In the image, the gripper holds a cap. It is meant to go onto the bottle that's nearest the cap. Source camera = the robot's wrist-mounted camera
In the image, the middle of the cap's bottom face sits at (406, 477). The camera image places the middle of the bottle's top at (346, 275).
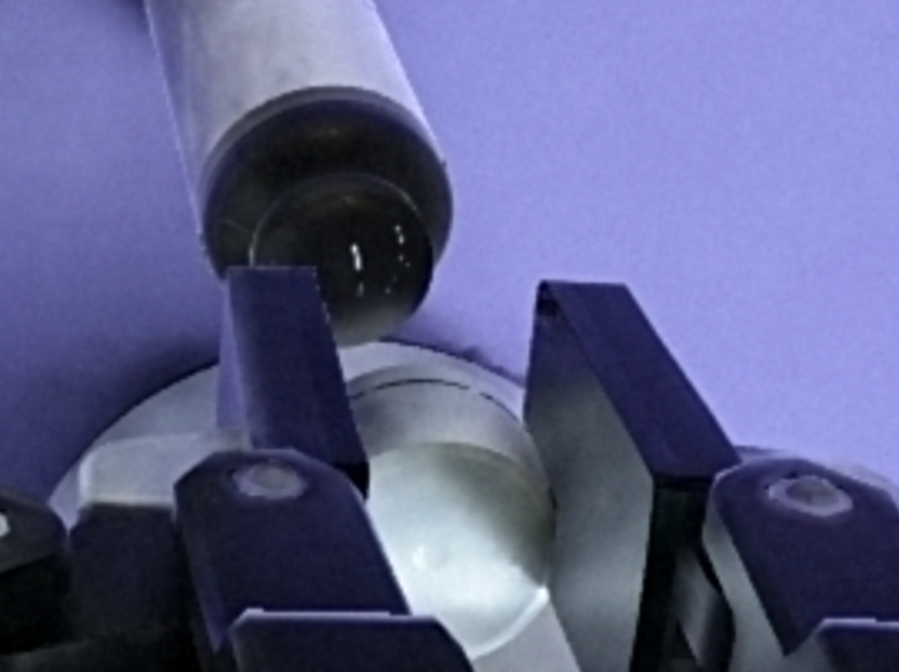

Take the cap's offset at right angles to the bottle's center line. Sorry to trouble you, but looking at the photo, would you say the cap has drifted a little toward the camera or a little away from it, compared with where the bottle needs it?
away
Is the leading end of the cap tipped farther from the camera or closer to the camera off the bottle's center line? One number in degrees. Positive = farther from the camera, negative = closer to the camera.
+10
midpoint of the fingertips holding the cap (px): (412, 385)
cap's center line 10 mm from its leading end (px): (425, 536)
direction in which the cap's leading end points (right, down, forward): [-0.01, -0.43, 0.90]
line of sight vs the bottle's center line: 34°
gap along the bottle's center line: 20.5 mm
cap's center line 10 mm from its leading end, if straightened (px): (431, 552)
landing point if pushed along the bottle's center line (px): (362, 343)
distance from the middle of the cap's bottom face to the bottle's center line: 7.8 mm
